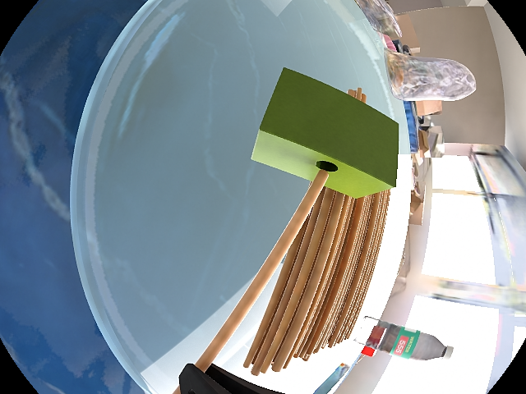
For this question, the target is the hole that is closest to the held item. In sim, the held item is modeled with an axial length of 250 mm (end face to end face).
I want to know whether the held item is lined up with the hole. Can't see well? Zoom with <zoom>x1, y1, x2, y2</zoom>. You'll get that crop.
<zoom>260, 130, 360, 230</zoom>
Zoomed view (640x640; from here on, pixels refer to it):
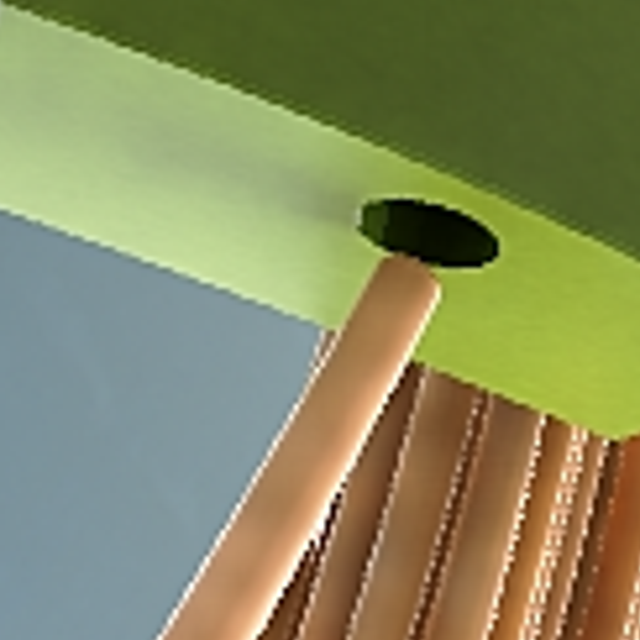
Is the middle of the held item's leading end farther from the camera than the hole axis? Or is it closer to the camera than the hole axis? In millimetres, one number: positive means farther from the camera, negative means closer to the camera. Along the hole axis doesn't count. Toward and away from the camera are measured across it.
0.2
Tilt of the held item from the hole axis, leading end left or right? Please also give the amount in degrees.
14 degrees right
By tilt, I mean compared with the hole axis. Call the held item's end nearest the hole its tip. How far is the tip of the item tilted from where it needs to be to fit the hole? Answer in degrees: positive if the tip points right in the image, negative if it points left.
+14°
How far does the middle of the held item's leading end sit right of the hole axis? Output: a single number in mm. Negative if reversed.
-0.4
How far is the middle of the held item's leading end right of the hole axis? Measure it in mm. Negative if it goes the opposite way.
-0.4
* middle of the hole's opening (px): (427, 235)
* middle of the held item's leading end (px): (414, 268)
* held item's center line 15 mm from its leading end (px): (320, 441)
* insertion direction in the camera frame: [0.30, -0.93, 0.19]
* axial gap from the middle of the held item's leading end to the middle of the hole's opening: 2.7 mm
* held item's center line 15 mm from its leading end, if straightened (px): (367, 460)
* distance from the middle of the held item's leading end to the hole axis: 0.4 mm
